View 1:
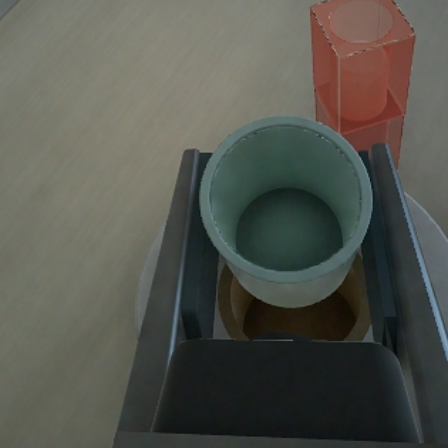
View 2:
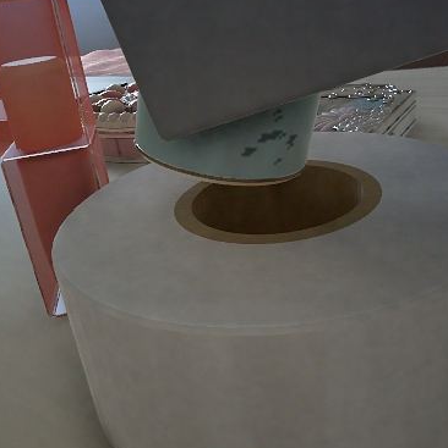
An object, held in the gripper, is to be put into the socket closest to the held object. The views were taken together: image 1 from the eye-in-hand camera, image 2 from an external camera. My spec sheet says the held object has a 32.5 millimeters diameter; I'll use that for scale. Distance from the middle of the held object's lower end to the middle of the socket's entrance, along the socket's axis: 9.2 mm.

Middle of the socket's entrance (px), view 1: (294, 292)
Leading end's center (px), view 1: (288, 242)
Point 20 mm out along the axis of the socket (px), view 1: (289, 259)
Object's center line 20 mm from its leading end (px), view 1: (287, 225)
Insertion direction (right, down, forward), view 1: [0.18, 0.61, 0.77]
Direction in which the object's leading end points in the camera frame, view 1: [0.16, 0.38, 0.91]
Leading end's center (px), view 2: (220, 155)
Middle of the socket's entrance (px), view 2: (276, 194)
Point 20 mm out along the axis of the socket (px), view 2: (264, 93)
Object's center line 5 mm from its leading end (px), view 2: (224, 129)
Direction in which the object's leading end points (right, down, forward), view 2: [-0.15, 0.92, 0.37]
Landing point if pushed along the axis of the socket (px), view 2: (227, 199)
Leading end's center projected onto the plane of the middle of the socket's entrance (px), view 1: (290, 257)
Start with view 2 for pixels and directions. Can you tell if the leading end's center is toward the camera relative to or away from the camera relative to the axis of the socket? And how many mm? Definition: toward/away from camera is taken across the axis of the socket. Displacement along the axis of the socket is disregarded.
1 mm away
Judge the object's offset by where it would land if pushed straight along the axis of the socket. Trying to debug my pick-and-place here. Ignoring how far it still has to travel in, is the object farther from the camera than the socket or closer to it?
Farther
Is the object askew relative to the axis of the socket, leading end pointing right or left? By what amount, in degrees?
15.5° left
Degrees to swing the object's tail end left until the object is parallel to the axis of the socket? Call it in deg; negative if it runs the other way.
15.5
